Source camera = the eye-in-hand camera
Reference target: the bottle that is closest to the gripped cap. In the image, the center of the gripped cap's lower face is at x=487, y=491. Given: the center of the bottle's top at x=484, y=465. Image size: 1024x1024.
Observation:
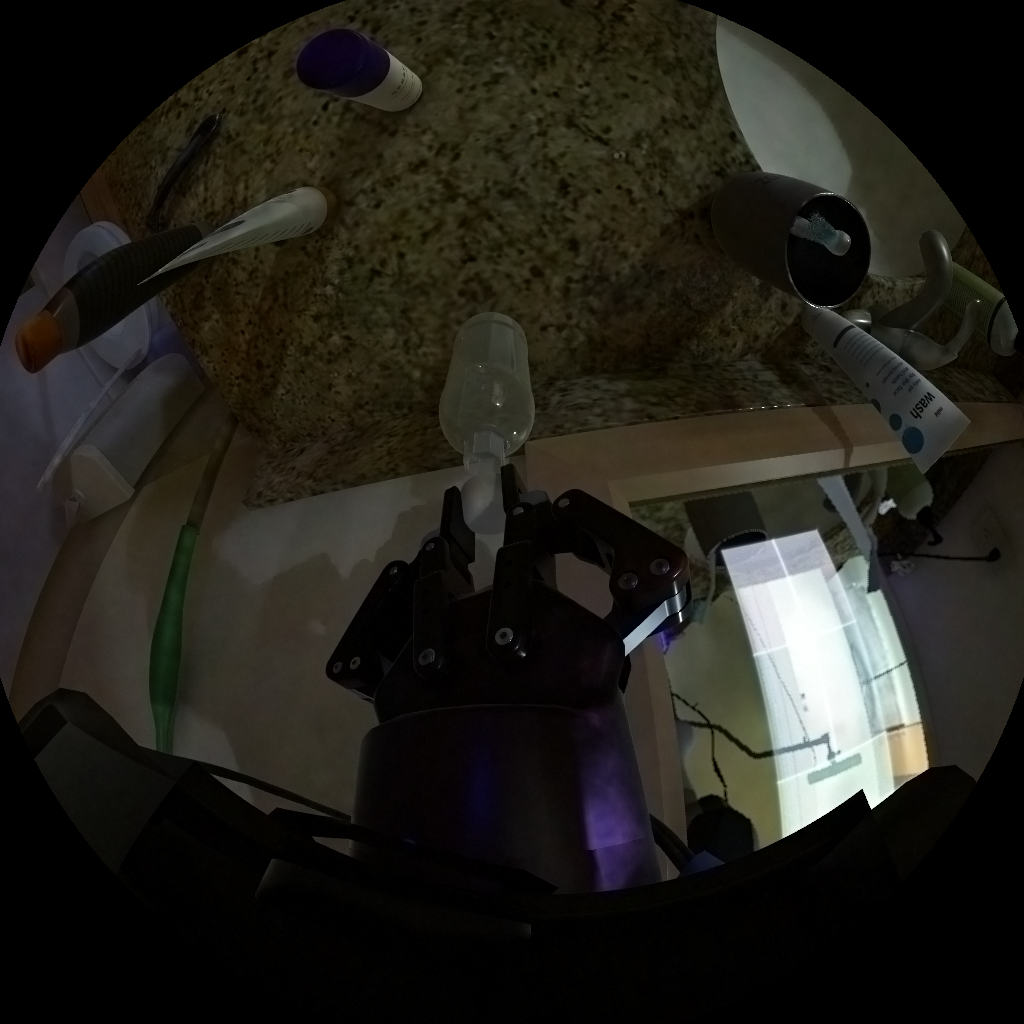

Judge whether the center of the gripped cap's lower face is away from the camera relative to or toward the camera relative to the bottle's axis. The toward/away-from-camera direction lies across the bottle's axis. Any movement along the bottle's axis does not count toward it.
Away

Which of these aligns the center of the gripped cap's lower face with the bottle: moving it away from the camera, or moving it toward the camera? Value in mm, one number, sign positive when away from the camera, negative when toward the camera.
-5.2

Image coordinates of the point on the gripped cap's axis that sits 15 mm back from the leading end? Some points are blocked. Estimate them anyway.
x=491, y=513

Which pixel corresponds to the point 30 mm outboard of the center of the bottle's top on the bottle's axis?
x=482, y=508

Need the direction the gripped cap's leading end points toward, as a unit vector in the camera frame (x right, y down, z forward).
[-0.15, -0.77, 0.61]

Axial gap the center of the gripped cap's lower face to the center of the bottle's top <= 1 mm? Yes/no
No

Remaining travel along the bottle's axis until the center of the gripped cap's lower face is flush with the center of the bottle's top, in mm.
13.7 mm

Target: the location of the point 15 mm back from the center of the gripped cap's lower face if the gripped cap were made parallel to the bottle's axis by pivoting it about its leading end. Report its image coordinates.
x=487, y=513

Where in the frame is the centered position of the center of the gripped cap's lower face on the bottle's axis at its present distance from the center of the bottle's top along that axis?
x=483, y=484
